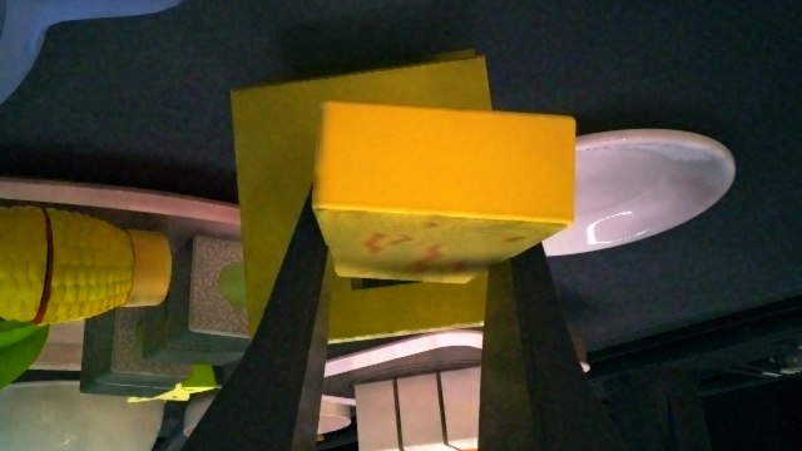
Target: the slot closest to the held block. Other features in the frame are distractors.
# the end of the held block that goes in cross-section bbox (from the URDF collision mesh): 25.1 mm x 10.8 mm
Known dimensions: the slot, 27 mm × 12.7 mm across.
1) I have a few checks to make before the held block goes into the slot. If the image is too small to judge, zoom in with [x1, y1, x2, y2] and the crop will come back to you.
[240, 60, 550, 370]
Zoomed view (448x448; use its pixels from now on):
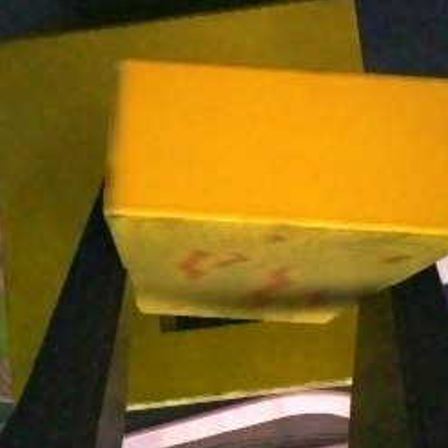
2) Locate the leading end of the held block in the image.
(234, 278)
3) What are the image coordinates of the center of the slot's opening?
(248, 279)
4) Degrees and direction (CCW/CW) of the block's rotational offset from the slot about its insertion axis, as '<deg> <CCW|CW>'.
10 CW
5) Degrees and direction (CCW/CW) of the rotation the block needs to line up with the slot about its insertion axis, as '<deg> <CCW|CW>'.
10 CCW
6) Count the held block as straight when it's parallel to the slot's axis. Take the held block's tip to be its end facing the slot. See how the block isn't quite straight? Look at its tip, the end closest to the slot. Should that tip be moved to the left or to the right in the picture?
Right
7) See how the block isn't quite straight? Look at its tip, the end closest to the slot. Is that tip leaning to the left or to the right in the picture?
Left
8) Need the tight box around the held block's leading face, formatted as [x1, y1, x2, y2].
[138, 233, 329, 324]
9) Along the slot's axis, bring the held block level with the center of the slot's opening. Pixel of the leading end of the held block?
(240, 288)
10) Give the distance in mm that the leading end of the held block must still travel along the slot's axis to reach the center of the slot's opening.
Unclear when looking along the axis: roughly 0 to 15 mm. A look from the side would help.
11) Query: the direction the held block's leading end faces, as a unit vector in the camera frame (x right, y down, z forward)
[-0.05, 0.15, 0.99]
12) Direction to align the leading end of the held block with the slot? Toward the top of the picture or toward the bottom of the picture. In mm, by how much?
up, 1.4 mm
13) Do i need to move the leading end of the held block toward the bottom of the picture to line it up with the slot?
no
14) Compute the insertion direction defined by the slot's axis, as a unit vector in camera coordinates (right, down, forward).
[0.07, 0.16, 0.98]
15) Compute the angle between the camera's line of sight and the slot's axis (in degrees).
8°
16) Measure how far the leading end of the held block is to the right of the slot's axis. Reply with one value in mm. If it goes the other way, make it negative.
-1.1
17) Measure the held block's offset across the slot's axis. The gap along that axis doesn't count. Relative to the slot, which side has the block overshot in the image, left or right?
Left
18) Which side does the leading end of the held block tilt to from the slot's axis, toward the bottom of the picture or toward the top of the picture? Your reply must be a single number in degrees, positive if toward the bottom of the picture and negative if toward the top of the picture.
-1
